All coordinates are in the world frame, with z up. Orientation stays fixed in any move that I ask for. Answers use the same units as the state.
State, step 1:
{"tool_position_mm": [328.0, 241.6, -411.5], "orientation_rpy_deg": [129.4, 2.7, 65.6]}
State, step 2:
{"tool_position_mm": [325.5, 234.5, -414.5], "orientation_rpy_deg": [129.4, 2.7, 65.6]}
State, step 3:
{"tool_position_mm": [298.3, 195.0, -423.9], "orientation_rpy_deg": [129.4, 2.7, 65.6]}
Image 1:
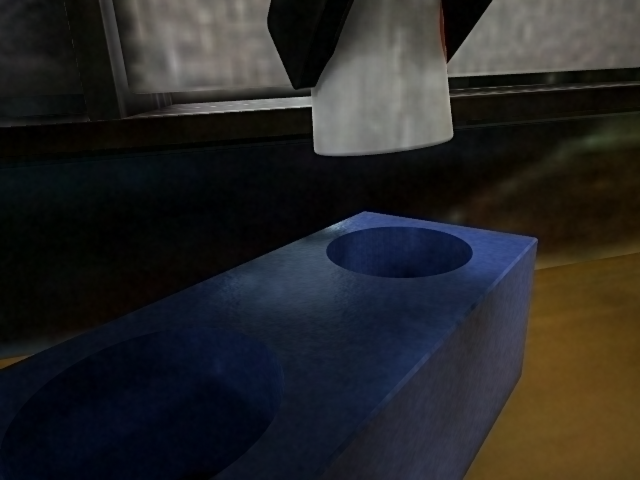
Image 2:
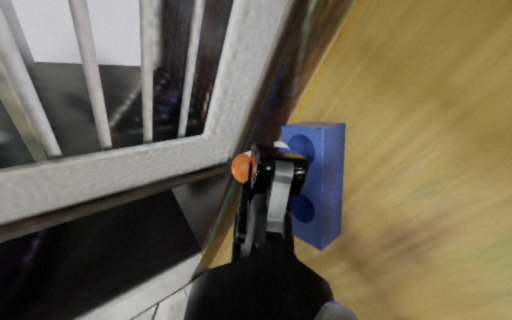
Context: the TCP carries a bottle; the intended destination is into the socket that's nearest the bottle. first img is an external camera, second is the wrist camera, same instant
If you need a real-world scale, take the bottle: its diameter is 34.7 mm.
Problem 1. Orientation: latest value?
[129.4, 2.7, 65.6]
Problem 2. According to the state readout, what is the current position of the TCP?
[298.3, 195.0, -423.9]
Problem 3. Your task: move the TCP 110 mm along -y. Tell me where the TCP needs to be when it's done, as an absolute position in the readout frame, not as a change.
[298.3, 85.0, -423.9]
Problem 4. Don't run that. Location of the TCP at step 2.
[325.5, 234.5, -414.5]
